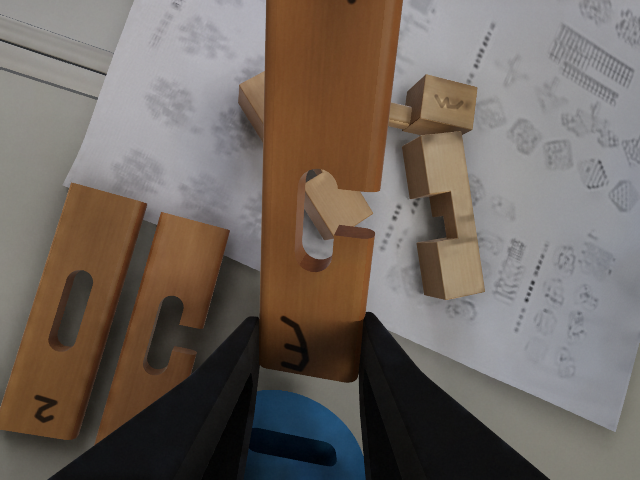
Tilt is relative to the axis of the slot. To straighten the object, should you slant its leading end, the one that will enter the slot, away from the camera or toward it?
toward
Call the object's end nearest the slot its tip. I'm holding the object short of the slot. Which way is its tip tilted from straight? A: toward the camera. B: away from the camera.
B
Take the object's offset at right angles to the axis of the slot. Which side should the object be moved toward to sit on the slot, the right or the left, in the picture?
right
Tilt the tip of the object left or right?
Left
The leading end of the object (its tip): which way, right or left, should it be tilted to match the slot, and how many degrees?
Left, 15.0°
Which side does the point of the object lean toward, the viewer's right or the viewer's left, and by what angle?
The viewer's right, 15.0°
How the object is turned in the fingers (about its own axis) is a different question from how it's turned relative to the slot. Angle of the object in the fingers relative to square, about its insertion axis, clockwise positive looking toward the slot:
+10.1°
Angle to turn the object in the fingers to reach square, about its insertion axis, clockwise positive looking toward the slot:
-10.1°
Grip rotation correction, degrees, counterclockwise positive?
+10.1°
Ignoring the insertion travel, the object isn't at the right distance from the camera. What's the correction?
Move it farther from the camera.
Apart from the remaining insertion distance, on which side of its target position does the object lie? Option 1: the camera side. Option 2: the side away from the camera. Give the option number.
1
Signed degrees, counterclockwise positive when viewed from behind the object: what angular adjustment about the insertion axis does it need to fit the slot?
+15.3
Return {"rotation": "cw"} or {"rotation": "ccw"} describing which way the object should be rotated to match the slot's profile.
{"rotation": "ccw"}
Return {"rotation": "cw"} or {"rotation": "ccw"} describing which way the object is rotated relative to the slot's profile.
{"rotation": "cw"}
